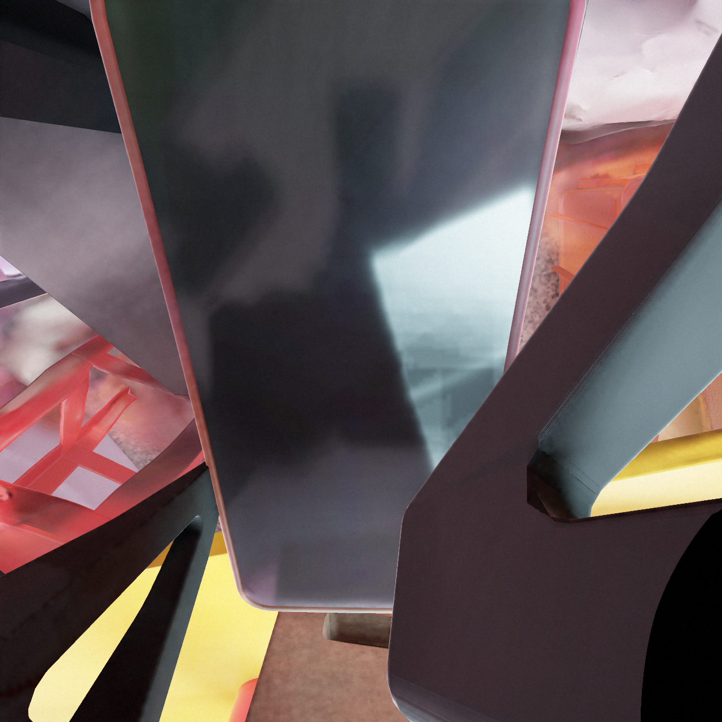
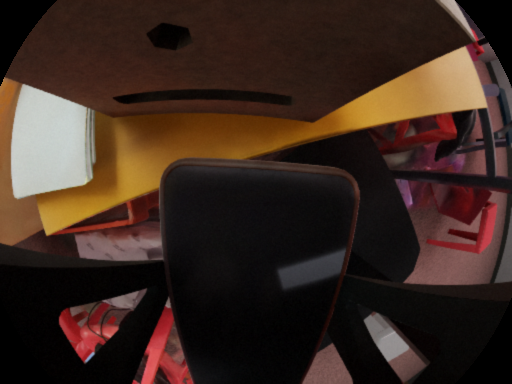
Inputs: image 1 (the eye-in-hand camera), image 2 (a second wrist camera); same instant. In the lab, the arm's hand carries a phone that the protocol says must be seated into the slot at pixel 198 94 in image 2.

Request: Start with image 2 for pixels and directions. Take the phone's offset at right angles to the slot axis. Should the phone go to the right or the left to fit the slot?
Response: It should go to the left.
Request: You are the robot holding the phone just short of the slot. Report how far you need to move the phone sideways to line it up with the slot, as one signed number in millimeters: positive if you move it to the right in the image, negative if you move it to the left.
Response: -26.6 mm
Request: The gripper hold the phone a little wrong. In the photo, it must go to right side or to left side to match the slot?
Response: Left side
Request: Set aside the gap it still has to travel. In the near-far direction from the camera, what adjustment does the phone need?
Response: Move it farther from the camera.
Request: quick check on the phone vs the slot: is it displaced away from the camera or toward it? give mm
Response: toward the camera, 7.8 mm
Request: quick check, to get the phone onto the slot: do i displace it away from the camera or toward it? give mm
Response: away from the camera, 7.8 mm
